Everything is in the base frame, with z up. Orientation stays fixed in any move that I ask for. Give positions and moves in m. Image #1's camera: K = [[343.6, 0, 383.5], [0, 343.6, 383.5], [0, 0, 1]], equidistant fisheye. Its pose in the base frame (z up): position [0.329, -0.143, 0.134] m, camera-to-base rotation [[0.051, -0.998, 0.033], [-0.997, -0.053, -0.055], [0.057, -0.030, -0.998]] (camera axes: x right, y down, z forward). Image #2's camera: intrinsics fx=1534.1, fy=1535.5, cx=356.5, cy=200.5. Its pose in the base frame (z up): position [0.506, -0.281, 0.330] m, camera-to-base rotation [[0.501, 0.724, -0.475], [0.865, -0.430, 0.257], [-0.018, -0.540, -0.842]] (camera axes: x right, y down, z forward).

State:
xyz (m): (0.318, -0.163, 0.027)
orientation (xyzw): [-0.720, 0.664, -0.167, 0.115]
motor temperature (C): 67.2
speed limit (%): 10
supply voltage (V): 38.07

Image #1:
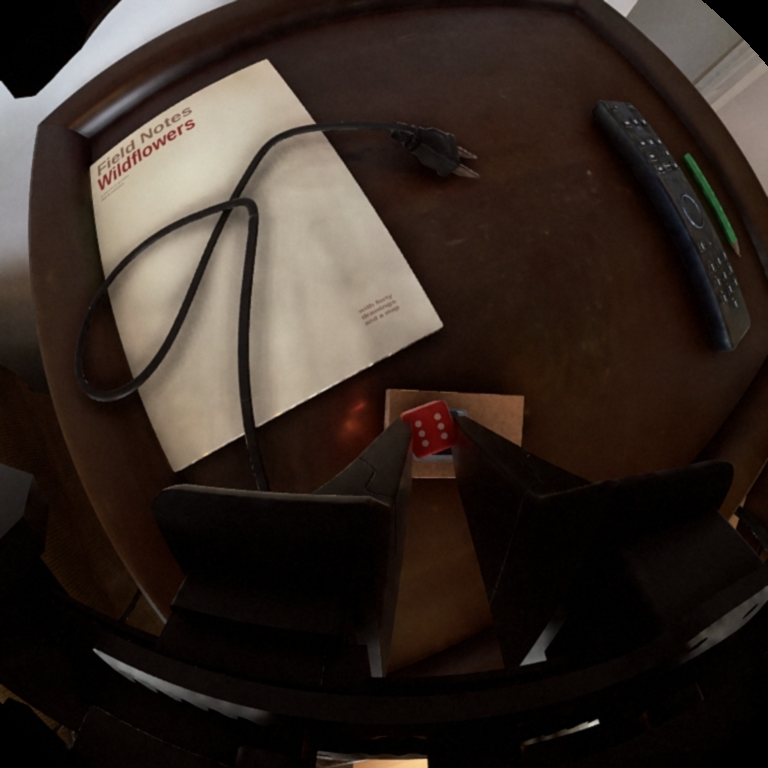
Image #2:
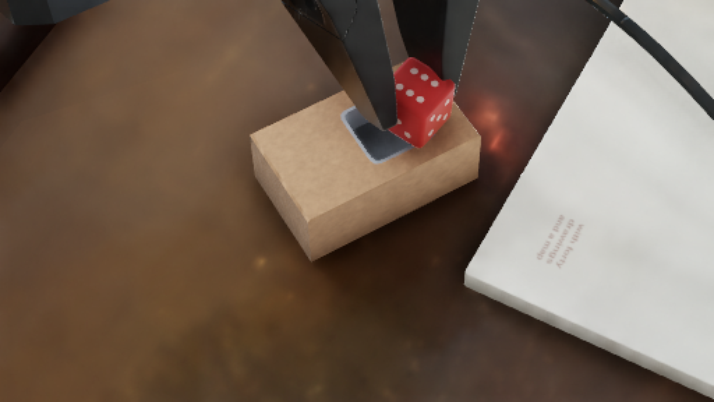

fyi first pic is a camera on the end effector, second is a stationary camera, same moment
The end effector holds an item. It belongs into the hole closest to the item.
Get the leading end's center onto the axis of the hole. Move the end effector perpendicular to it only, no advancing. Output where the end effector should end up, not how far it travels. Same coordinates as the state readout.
(0.315, -0.169, 0.027)
